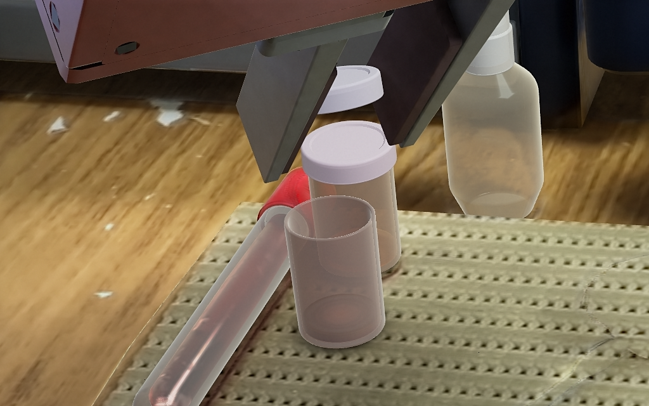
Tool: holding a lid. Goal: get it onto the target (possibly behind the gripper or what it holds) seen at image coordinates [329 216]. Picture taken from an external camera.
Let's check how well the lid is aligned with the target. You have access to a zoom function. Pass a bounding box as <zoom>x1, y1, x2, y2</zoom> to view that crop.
<zoom>260, 20, 510, 270</zoom>
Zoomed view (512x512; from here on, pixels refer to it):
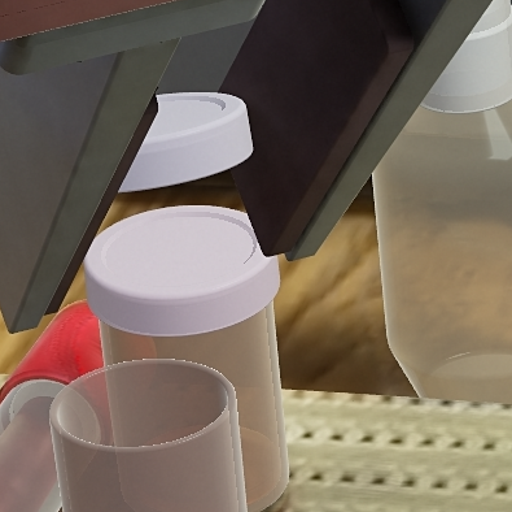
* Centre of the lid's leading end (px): [148, 166]
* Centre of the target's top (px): [142, 402]
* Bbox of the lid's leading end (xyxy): [44, 138, 253, 194]
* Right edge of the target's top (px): [236, 391]
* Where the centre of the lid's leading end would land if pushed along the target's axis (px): [173, 384]
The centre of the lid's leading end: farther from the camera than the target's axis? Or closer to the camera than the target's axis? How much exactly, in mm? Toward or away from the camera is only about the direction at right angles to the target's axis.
Farther, 3.5 mm
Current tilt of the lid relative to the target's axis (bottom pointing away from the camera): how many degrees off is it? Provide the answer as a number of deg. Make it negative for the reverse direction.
-13
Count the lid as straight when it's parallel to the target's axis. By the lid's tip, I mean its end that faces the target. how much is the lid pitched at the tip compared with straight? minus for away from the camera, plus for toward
+13°
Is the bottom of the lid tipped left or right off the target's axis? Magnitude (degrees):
Right, 2°
